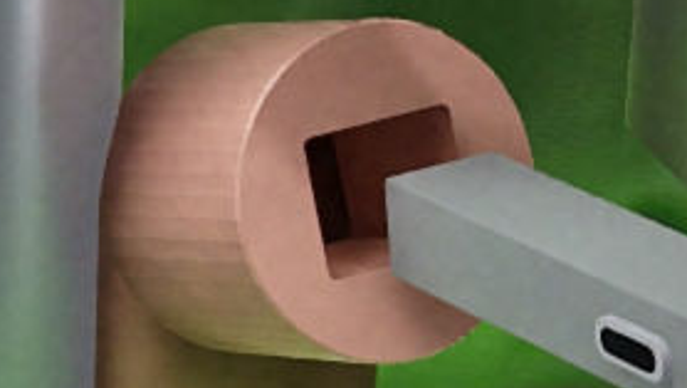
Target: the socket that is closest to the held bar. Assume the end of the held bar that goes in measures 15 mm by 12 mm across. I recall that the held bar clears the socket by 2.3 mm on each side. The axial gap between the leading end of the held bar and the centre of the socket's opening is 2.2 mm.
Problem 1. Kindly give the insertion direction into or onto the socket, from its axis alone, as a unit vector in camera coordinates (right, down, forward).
[-0.46, -0.01, 0.89]
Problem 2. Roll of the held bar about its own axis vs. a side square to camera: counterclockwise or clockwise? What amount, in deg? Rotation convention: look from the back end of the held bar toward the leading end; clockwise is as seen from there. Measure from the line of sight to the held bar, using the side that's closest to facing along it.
counterclockwise, 33.9°
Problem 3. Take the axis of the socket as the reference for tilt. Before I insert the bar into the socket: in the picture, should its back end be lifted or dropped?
Lifted
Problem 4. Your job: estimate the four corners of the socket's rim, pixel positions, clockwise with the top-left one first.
(302, 139), (448, 102), (474, 242), (330, 282)
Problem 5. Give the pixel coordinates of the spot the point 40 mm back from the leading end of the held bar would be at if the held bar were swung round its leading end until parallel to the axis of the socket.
(630, 218)
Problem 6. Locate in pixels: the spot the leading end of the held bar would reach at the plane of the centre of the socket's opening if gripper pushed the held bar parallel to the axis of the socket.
(431, 212)
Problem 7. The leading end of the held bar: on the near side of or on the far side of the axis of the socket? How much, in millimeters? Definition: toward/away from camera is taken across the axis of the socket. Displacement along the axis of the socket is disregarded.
far side, 6 mm
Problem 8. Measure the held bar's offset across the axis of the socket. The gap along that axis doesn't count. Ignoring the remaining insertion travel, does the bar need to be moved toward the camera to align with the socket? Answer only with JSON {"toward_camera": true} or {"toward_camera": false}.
{"toward_camera": true}
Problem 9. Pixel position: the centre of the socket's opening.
(389, 191)
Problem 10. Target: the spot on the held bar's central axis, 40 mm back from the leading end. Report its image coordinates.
(634, 301)
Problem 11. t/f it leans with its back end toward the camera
false
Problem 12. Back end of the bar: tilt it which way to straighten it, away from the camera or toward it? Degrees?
Toward the camera, 2.2°
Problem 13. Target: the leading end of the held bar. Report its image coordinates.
(441, 212)
